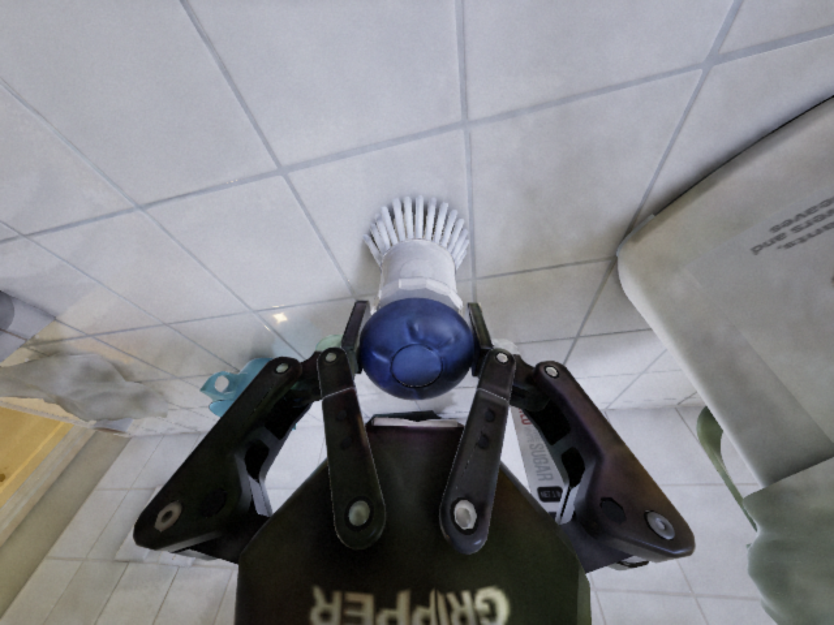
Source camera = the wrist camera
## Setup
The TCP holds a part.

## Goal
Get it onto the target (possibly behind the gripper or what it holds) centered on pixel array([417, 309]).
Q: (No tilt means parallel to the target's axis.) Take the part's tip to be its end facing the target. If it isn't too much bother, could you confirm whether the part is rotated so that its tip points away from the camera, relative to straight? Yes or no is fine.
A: Yes

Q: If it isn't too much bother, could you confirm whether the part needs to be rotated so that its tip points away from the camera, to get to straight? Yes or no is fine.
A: No

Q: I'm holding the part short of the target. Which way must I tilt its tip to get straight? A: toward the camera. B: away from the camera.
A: A
